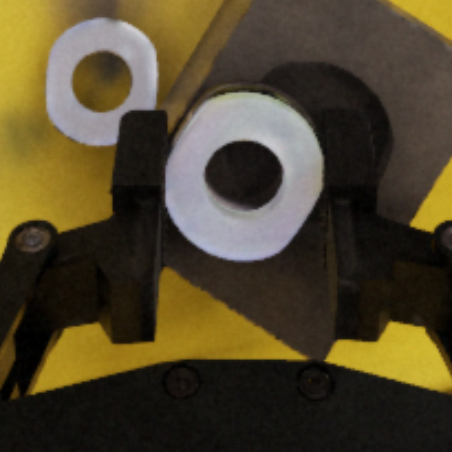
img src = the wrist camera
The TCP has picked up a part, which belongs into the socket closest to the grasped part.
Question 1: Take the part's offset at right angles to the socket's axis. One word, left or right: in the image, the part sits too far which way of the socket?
left
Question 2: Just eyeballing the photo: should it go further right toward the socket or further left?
It should go further right.
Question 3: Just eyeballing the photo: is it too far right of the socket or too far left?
It's too far left.
